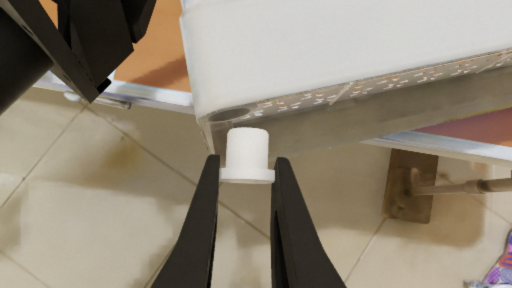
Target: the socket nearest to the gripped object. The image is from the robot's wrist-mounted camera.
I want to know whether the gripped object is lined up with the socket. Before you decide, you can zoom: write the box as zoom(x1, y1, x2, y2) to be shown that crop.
zoom(190, 100, 320, 230)
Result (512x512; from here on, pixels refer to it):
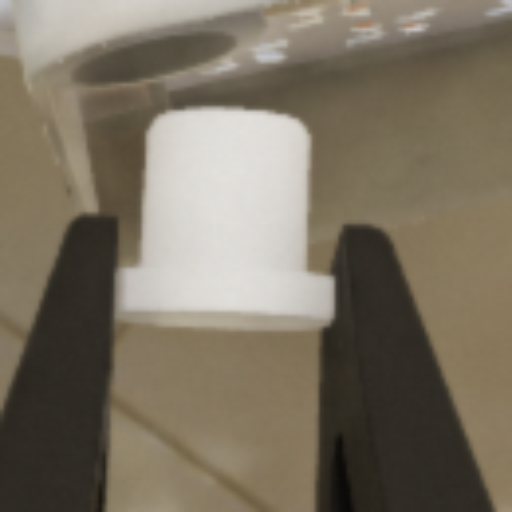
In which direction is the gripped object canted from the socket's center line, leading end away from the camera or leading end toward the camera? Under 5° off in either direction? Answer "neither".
neither
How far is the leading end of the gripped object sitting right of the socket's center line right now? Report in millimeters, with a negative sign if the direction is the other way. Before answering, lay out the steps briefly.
Leading end at (229, 122), socket at (154, 58)
Gap along the axis ≈ 6.5 mm
Pushed straight in, it lands at (211, 45)
Its miss has a component of 58.8 px right
Scale that way ≈ 12.39 px/mm
Offset = 58.8 / 12.39 = 4.7 mm
Final answer: 4.7
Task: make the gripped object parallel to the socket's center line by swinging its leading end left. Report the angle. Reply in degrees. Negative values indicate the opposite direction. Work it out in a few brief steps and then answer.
Leading end at (229, 122)
10 mm back along its center line: (224, 246)
If it were straight, that would be at (256, 243)
The difference has a component of 32.4 px left
At about 12.6 px/mm, that's 32.4 / 12.6 = 2.6 mm
Its tail end leans asin(2.6 / 10) = 15° that way, so its leading end points right
Final answer: 15
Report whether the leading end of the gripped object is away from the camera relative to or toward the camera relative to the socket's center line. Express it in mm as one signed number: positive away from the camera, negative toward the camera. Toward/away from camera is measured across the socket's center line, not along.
0.0
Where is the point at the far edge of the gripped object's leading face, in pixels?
(230, 137)
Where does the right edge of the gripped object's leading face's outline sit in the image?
(310, 125)
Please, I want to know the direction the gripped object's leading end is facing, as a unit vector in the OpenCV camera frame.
[0.04, -0.99, 0.15]
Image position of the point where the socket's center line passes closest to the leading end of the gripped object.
(171, 135)
